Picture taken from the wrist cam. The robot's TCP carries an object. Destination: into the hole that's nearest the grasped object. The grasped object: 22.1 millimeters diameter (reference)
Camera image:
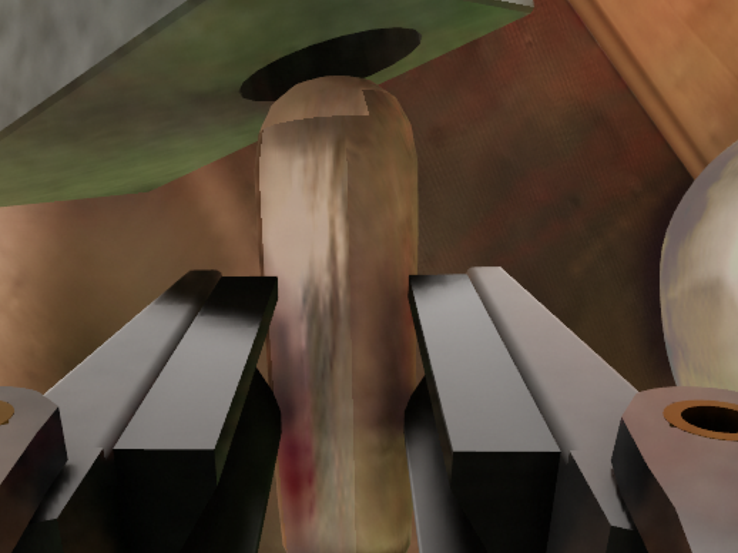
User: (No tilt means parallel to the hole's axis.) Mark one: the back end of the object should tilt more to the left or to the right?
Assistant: right
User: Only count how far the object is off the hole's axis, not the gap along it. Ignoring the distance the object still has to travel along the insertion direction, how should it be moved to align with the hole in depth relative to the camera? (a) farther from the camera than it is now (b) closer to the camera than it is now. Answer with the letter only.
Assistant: b
